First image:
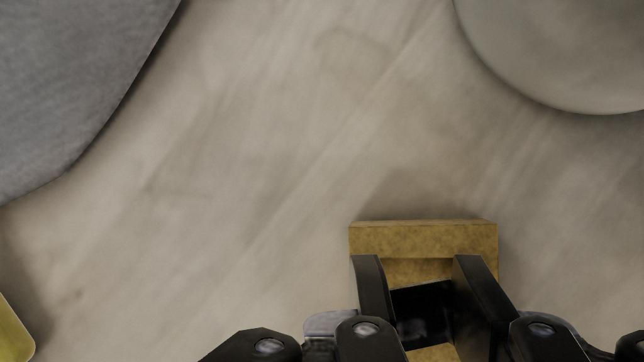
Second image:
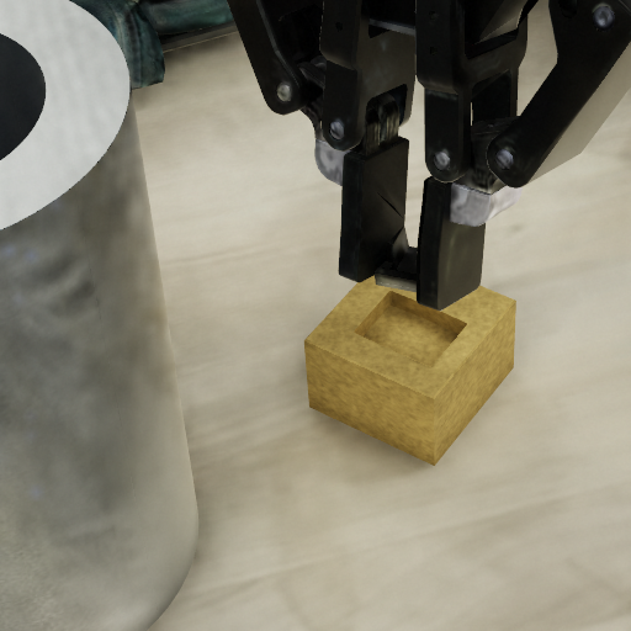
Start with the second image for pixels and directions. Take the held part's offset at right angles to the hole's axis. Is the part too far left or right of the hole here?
right
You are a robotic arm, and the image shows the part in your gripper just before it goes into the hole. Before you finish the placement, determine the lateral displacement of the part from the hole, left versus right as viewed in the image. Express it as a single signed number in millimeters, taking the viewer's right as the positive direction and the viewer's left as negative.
+4.0 mm
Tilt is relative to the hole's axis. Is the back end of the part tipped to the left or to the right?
left
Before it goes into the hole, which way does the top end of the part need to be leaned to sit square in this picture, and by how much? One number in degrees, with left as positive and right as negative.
-7°
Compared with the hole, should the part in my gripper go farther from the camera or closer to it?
It should go closer to the camera.
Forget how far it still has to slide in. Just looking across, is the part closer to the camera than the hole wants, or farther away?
farther away
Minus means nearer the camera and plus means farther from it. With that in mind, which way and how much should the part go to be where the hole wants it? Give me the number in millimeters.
-0.7 mm
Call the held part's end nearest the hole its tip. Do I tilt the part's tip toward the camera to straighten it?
No.
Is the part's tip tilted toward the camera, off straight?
Yes.
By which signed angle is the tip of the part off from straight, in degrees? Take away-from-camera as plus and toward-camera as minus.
-3°
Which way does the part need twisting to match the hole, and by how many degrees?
Clockwise, 10°
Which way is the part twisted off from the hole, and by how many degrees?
Counterclockwise, 10°
